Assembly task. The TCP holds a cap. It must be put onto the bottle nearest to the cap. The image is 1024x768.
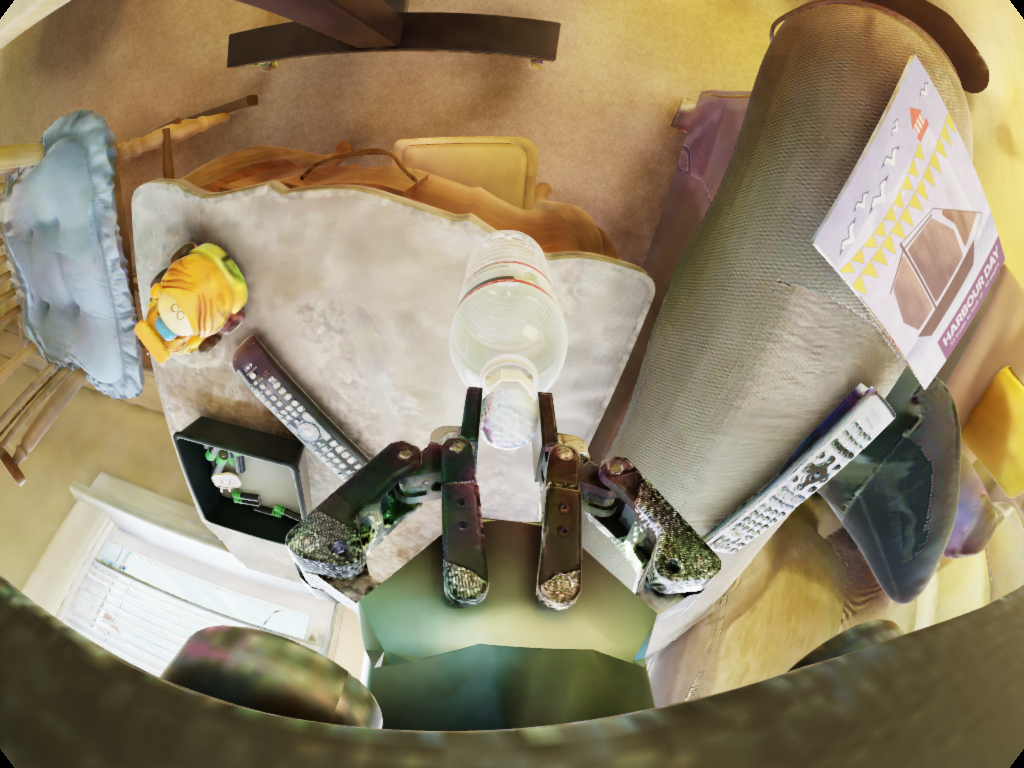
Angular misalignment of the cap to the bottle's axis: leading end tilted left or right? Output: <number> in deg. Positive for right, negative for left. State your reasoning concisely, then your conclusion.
Leading end at (507, 413)
10 mm back along its center line: (507, 427)
If it were straight, that would be at (507, 427)
The difference has a component of 0.0 px left
At about 2.34 px/mm, that's 0.0 / 2.34 = 0.0 mm
Its tail end leans asin(0.0 / 10) = 0° that way
=> 0

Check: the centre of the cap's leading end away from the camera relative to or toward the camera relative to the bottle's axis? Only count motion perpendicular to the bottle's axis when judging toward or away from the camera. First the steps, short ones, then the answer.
Leading end at (507, 413), bottle at (509, 397)
Gap along the axis ≈ 3.5 mm
Pushed straight on, it lands at (507, 408)
Its miss has a component of 10.6 px away from the camera
Scale that way ≈ 1.79 px/mm
Offset = 10.6 / 1.79 = 5.9 mm
=> away

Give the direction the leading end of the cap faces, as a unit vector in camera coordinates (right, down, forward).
[-0.01, -0.55, 0.84]

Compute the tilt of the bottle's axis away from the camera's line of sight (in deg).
36 deg
